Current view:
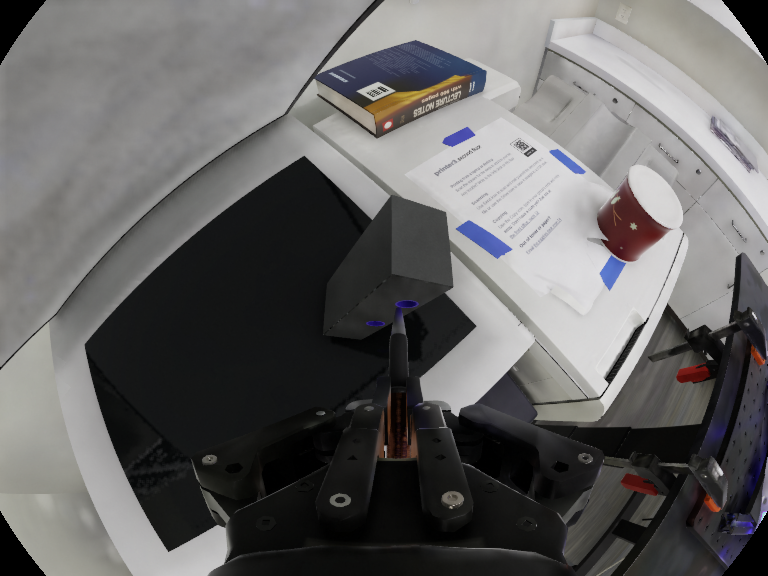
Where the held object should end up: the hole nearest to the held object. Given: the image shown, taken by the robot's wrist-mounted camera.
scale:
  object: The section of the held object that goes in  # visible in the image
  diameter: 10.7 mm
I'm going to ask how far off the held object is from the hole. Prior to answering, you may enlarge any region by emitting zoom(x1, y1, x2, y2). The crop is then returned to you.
zoom(330, 270, 430, 370)
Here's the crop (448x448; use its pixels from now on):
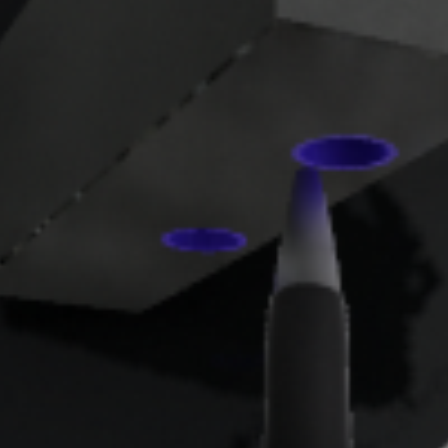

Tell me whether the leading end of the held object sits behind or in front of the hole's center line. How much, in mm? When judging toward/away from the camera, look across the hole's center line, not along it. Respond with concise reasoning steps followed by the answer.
Leading end at (307, 173), hole at (344, 153)
Gap along the axis ≈ 2.3 mm
Pushed straight in, it lands at (307, 157)
Its miss has a component of 4.2 px away from the viewer
Scale that way ≈ 2.37 px/mm
Offset = 4.2 / 2.37 = 1.8 mm
Answer: Behind, 1.8 mm

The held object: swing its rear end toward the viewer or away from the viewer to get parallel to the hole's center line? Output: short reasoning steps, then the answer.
If it were straight, the held object would be seen about 72° from end-on
It's seen about 60° from end-on
Its rear end leans 72 - 60 = 12° toward the viewer, so its leading end points away from the viewer
Answer: Away

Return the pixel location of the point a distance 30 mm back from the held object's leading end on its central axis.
(307, 376)

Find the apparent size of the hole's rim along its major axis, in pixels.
89 px

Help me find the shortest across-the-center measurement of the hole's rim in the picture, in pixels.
29 px

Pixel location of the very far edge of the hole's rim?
(344, 167)

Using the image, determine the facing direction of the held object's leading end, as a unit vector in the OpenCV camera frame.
[0.02, -0.83, 0.56]

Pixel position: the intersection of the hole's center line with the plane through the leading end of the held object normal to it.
(345, 168)
